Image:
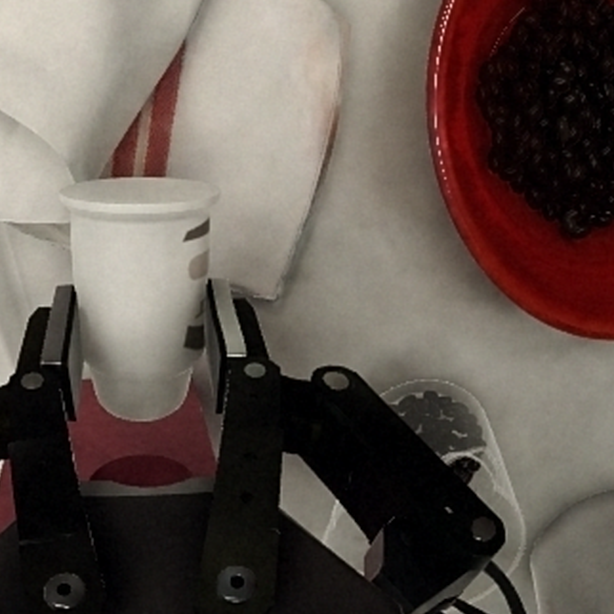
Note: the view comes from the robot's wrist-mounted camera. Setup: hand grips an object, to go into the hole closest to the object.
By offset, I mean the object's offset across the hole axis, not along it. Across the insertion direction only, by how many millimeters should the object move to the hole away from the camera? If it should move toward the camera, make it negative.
+11 mm
